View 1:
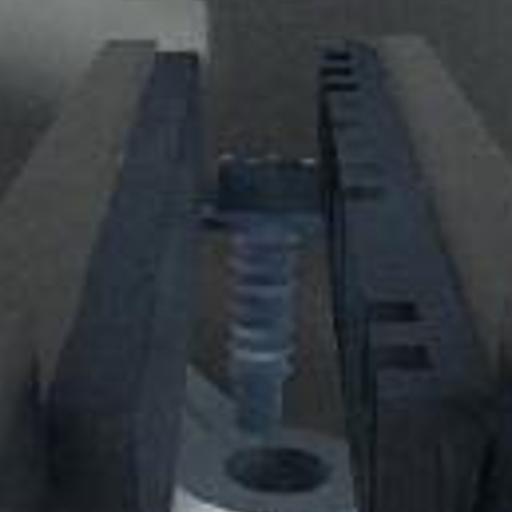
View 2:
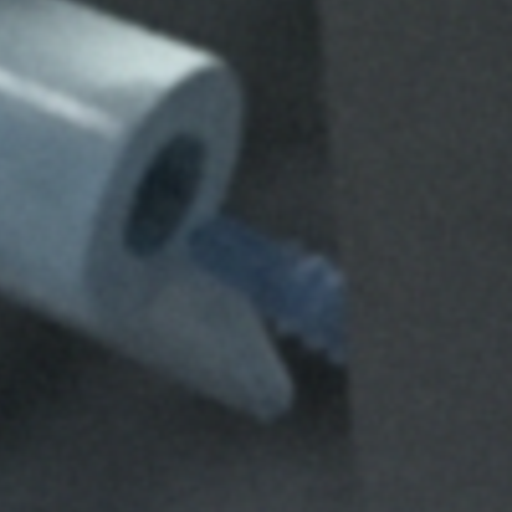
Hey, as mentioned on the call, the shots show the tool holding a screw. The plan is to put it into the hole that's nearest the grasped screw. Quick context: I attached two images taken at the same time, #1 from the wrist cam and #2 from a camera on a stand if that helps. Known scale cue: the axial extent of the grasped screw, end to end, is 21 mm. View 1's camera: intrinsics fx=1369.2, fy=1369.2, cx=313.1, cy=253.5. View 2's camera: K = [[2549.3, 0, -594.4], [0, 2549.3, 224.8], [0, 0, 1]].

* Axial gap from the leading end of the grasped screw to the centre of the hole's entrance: 0.0 mm
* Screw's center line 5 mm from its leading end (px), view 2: (264, 273)
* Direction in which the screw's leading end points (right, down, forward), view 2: [-0.73, -0.48, 0.49]
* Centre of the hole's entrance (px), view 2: (165, 195)
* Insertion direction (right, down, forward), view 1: [-0.08, 0.96, 0.28]
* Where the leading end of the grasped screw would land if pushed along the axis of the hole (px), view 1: (255, 445)
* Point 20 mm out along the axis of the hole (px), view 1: (297, 193)
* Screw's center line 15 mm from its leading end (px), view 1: (265, 240)
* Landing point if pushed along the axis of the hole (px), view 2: (181, 227)
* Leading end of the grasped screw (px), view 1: (255, 444)
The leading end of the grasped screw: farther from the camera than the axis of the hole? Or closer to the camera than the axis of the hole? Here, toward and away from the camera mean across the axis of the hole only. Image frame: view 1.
Farther
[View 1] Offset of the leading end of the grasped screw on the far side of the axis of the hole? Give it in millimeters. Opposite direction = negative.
3.8
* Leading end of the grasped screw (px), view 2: (182, 228)
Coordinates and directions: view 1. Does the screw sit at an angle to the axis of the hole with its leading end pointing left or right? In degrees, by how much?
1° right
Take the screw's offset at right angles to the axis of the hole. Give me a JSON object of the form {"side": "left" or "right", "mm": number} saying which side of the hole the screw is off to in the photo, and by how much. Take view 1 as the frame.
{"side": "left", "mm": 1.7}
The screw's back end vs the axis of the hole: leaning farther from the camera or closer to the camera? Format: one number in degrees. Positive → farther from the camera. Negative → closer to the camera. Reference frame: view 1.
9
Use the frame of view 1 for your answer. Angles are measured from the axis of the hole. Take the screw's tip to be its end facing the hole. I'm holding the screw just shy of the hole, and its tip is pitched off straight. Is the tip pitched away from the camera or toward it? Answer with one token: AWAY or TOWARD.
TOWARD
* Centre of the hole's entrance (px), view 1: (277, 469)
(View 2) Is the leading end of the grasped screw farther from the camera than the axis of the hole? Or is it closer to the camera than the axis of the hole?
Farther
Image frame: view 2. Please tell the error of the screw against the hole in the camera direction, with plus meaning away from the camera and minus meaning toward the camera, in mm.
+3.9 mm
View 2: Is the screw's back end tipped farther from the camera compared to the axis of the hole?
Yes
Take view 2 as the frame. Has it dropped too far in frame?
Yes
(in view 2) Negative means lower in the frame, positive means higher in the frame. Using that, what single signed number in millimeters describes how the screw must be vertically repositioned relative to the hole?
+1.3 mm
